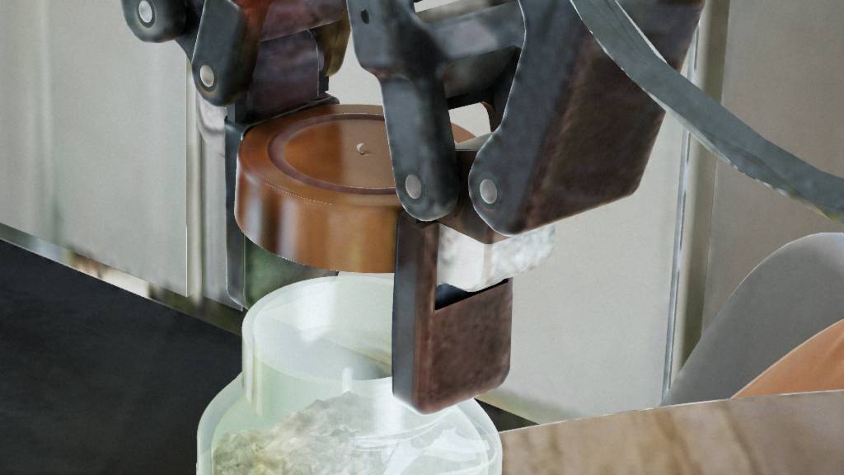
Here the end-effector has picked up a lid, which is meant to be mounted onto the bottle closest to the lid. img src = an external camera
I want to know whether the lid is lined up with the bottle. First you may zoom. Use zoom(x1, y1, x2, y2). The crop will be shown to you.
zoom(170, 30, 540, 400)
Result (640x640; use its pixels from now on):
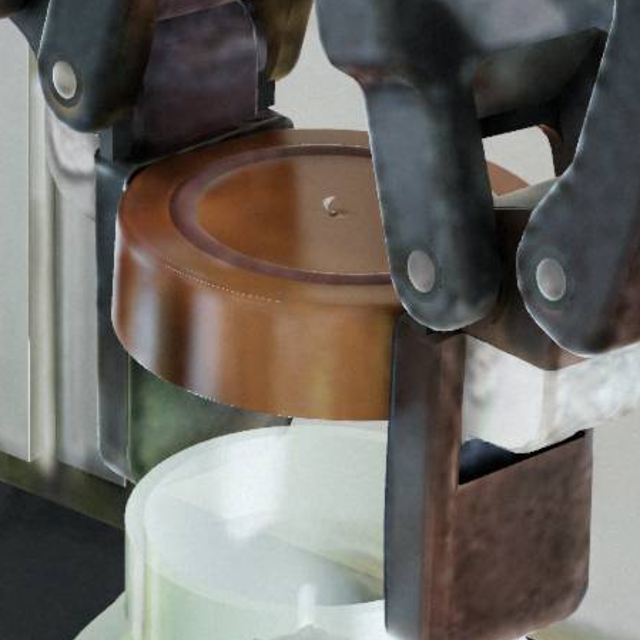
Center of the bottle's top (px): (314, 518)
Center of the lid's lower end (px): (333, 323)
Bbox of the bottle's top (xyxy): [124, 424, 503, 616]
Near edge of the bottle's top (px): (312, 617)
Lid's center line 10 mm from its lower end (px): (338, 232)
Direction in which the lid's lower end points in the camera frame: [-0.06, 0.90, 0.42]
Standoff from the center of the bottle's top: 20.6 mm
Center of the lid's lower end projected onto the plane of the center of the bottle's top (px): (329, 501)
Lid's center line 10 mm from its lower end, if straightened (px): (335, 235)

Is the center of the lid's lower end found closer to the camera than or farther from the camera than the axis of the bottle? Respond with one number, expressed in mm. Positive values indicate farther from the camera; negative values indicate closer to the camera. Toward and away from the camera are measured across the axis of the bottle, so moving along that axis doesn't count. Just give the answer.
+3.4

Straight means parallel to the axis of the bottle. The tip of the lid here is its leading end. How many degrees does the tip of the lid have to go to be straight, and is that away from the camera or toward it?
3.5°, away from the camera

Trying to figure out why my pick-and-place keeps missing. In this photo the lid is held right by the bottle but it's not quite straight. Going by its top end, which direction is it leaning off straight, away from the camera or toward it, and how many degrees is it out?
Away from the camera, 3.5°

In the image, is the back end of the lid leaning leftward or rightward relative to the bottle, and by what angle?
Rightward, 1.8°

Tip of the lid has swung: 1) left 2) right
1

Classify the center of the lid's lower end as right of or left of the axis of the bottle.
Right

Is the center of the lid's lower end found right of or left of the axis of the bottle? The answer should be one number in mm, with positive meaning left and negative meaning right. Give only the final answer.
-1.6
